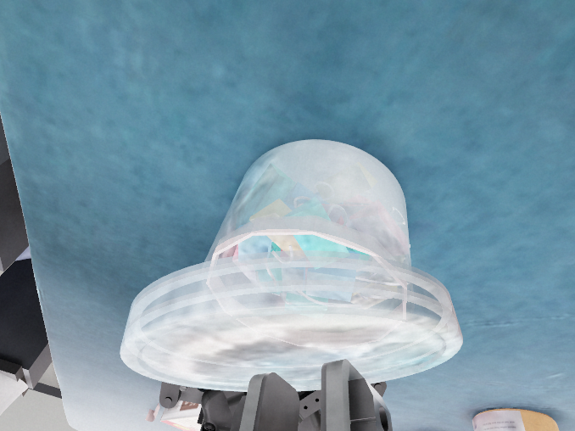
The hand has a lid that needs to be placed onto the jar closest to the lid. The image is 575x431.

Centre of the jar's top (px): (303, 301)
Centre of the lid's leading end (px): (292, 326)
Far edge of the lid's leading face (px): (283, 362)
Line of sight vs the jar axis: 58.0°
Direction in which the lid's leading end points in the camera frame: [-0.04, -0.82, 0.57]
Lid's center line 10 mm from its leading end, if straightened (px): (287, 355)
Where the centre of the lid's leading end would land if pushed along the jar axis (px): (305, 260)
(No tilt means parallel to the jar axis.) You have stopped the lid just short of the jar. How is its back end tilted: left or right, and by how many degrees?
Right, 12.6°
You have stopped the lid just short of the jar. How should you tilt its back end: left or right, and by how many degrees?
Left, 12.6°
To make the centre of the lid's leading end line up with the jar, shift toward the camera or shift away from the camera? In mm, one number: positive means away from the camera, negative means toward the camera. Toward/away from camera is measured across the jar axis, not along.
+29.9
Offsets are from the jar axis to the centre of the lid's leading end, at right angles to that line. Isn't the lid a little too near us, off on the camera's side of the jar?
Yes
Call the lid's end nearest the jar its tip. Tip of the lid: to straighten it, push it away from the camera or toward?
Away
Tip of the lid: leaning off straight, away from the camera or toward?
Toward
